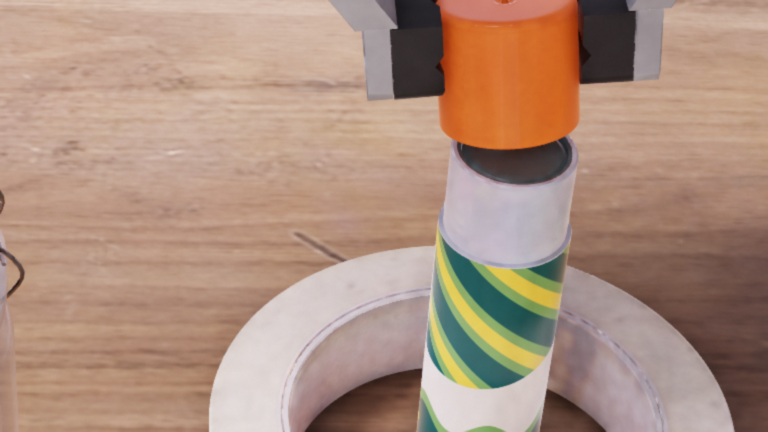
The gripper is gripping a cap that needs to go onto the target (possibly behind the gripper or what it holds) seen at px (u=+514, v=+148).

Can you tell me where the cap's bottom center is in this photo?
[509, 119]

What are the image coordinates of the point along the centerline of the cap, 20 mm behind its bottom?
[505, 20]

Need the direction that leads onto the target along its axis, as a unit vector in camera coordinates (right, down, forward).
[-0.06, 0.77, 0.63]

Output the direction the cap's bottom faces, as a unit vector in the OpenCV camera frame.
[0.07, 0.89, 0.46]

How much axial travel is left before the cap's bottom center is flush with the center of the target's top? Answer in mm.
5.8 mm

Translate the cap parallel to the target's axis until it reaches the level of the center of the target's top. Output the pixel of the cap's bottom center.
[506, 143]

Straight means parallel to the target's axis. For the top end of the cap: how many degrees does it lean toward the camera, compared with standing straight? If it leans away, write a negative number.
-11°

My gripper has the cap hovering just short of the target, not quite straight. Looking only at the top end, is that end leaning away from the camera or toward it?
Away from the camera.

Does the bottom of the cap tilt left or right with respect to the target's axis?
right

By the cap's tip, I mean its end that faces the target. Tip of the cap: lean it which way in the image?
Left

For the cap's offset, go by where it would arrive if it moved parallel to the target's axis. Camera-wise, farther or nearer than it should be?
Farther

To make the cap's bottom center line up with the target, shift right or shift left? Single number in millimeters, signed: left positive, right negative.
-1.7

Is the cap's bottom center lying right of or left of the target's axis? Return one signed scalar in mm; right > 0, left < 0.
-1.7

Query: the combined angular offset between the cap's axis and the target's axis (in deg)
14°
